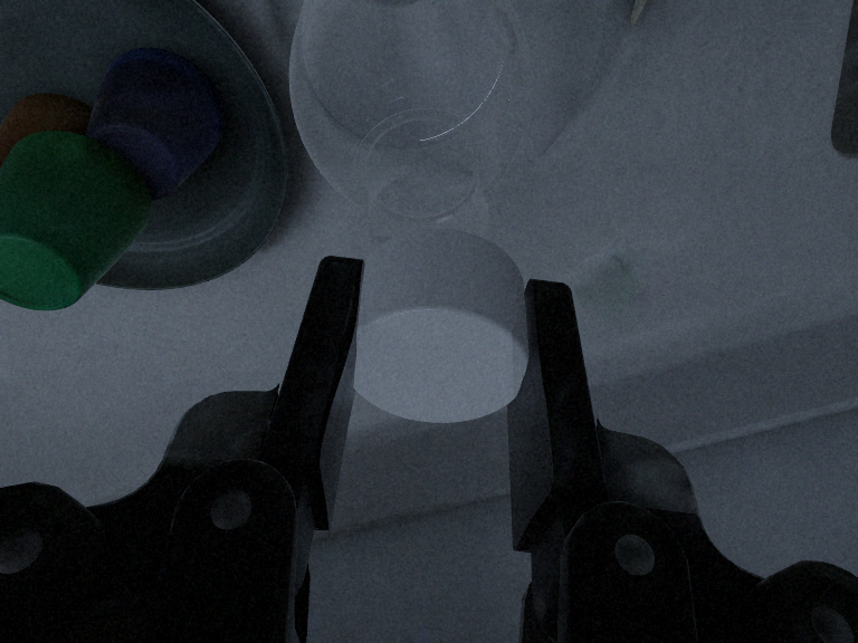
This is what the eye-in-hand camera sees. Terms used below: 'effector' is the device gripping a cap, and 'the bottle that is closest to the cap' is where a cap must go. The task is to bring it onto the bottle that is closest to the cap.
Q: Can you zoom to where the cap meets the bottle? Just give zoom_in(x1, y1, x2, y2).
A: zoom_in(240, 0, 640, 400)
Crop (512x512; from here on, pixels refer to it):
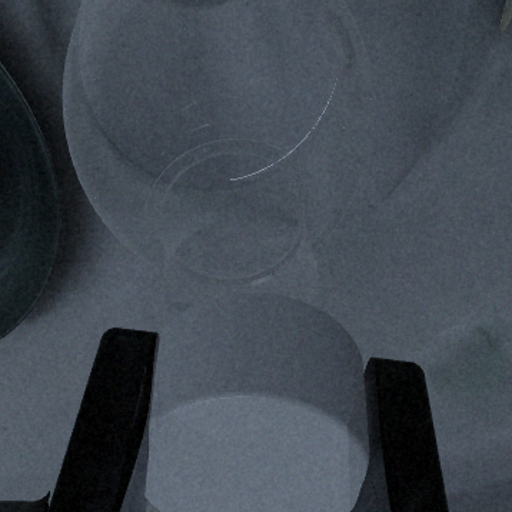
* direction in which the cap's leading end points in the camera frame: [0.06, -0.74, 0.68]
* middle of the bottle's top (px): [234, 231]
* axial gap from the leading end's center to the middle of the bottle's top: 42.1 mm

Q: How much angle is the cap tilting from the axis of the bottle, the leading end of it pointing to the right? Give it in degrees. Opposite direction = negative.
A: 8

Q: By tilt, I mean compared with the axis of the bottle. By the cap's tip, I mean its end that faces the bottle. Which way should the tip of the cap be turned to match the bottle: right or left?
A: Left
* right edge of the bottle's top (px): [324, 218]
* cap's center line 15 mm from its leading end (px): [250, 461]
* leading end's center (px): [256, 377]

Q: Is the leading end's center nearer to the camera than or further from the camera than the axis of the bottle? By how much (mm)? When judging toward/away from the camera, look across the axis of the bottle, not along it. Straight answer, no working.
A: nearer, 2.0 mm

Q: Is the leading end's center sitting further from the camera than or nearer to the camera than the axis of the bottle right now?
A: nearer
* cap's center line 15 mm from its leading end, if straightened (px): [266, 459]
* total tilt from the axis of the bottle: 8°
